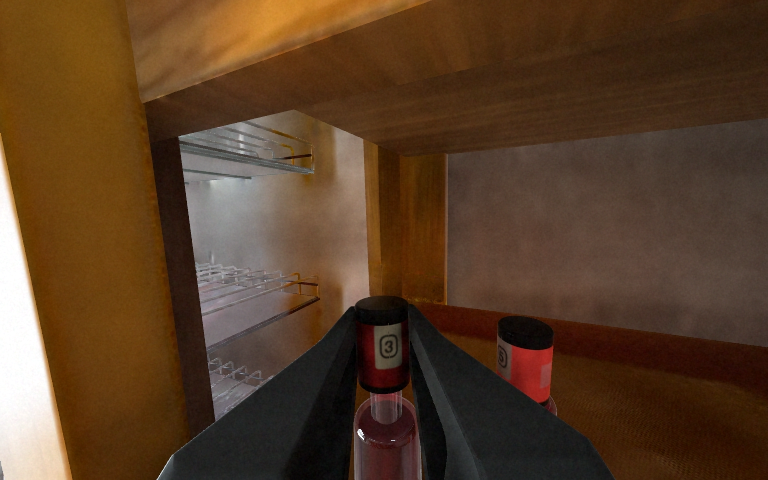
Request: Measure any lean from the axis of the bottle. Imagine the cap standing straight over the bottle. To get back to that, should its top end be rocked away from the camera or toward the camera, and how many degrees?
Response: Toward the camera, 4 degrees.
